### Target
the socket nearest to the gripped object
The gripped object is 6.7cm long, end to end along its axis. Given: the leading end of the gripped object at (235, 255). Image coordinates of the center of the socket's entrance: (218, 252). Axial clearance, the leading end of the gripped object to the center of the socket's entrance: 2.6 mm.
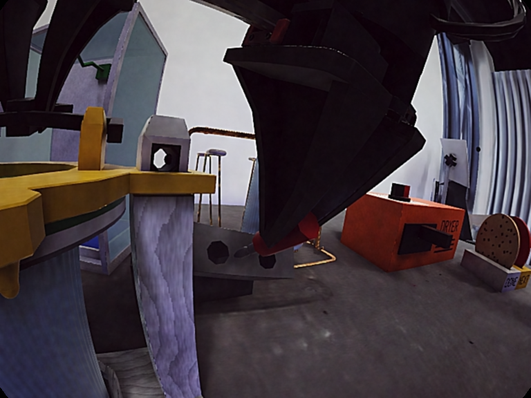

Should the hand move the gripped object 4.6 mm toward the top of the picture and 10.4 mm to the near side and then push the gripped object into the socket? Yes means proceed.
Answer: No. Tilt the gripped object's tail end 5.6° toward the bottom of the picture and 2.0° to the near side, pivoting on its leading end. Then make that move, and push it straight in.
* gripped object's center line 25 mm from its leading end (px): (256, 247)
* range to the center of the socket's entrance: 14.9 cm
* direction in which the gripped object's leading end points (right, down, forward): [-0.58, 0.40, 0.70]
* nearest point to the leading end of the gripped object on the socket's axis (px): (219, 252)
